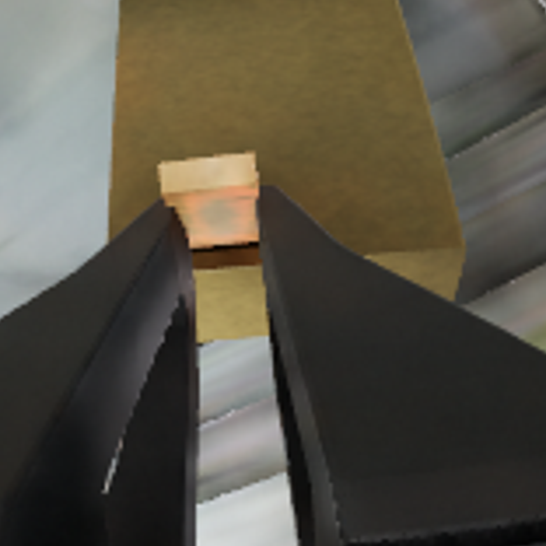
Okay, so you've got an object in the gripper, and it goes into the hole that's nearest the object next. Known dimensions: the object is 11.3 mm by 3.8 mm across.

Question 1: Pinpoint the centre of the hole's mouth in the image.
(227,229)
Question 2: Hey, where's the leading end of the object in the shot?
(226,232)
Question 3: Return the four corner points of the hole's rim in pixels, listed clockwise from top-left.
(178,214), (274,205), (278,245), (179,254)
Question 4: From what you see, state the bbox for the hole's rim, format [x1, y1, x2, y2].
[178, 205, 278, 254]
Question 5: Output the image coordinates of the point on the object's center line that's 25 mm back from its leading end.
(210,181)
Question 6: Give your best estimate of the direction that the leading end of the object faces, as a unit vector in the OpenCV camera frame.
[0.15, 0.18, 0.97]
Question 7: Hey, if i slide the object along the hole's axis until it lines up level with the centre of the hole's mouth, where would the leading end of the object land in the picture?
(228,241)
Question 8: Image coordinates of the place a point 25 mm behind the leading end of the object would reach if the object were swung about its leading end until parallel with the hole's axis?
(204,120)
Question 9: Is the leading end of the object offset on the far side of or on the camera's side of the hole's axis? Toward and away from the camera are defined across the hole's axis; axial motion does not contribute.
Camera's side
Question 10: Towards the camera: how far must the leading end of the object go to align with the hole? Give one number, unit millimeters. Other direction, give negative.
-2
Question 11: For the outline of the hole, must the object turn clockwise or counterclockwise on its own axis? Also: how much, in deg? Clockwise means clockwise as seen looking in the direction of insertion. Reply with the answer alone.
Clockwise, 0.9°
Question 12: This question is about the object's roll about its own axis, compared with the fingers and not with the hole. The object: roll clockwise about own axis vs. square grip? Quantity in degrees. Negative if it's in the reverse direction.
-0.2
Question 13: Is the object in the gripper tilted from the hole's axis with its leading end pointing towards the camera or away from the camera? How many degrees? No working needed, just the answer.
Away, 20.6°
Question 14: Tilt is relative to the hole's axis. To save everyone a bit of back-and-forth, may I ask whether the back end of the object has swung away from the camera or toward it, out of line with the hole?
Toward
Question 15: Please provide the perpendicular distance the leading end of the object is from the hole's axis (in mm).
2 mm
